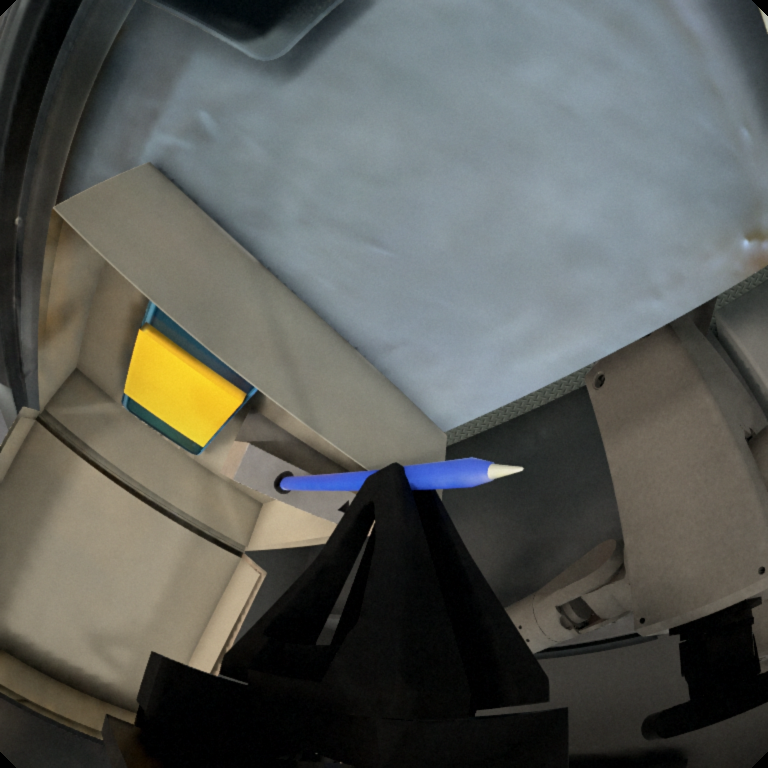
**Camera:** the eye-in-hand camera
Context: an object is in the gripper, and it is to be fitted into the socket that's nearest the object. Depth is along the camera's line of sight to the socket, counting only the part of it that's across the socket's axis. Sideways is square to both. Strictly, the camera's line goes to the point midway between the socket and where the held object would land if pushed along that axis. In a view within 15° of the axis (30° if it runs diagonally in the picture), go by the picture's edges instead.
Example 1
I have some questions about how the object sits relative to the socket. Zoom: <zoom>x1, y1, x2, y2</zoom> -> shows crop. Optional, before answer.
<zoom>230, 430, 330, 530</zoom>
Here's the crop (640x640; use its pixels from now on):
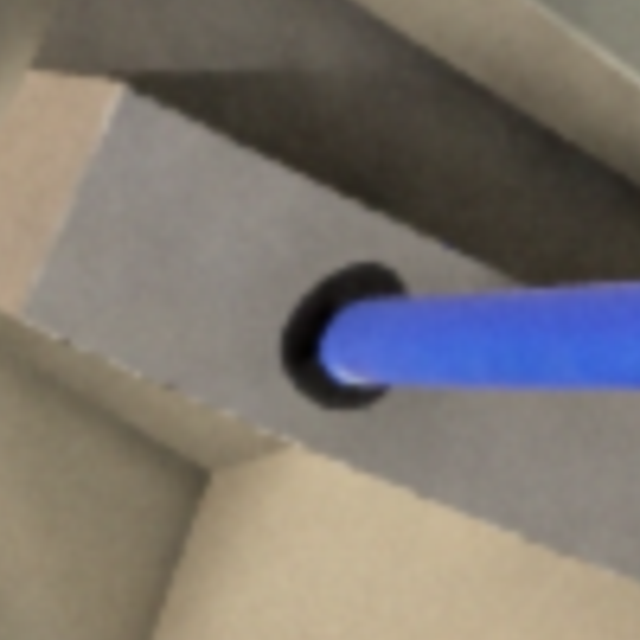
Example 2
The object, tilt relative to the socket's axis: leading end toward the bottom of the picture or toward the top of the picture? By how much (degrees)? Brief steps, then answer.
Leading end at (348, 342)
30 mm back along its center line: (499, 339)
If it were straight, that would be at (495, 393)
The difference has a component of 52.7 px toward the top of the picture
At about 13.32 px/mm, that's 52.7 / 13.32 = 4.0 mm
Its tail end leans asin(4.0 / 30) = 8° that way, so its leading end points toward the bottom of the picture
Final answer: 8 degrees down
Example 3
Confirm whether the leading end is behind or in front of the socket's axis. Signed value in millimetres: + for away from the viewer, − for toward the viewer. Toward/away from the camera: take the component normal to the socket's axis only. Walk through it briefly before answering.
Leading end at (348, 342), socket at (349, 333)
Gap along the axis ≈ 10.3 mm
Pushed straight in, it lands at (307, 327)
Its miss has a component of 42.3 px toward the viewer
Scale that way ≈ 10.37 px/mm
Offset = 42.3 / 10.37 = 4.1 mm
Final answer: -4.1
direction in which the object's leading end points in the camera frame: [-0.61, 0.24, 0.76]
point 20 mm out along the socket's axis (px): (437, 363)
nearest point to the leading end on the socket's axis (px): (392, 348)
